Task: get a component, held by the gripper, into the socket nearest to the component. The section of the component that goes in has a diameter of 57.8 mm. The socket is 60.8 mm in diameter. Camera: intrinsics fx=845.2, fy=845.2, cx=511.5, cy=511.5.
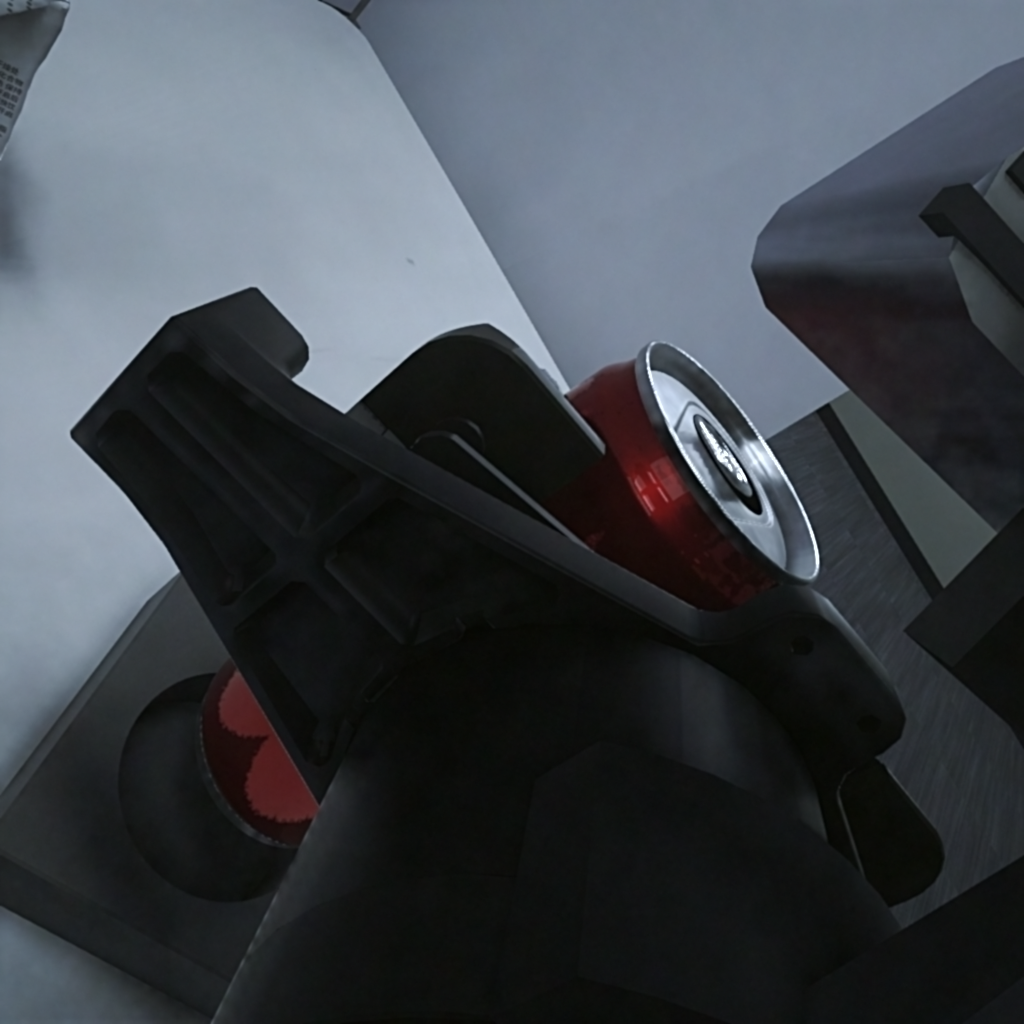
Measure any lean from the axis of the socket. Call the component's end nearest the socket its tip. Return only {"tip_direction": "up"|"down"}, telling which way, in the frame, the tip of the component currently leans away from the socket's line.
{"tip_direction": "down"}
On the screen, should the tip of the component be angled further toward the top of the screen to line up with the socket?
Yes
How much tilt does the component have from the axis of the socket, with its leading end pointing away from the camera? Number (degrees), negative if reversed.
-4
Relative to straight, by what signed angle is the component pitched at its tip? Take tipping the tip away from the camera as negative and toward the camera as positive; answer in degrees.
+4°
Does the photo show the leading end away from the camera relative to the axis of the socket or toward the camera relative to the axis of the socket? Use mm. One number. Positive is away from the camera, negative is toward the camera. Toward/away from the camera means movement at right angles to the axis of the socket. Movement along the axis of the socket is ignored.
10.8
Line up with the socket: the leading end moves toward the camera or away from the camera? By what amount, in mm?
toward, 10.8 mm
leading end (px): [282, 750]
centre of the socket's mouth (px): [232, 780]
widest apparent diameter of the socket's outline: 230 px
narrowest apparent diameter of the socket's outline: 209 px
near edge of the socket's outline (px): [131, 838]
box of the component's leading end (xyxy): [192, 660, 359, 849]
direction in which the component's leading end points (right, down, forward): [-0.71, 0.51, 0.48]
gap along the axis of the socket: 9.9 mm
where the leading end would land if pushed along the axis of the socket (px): [262, 761]
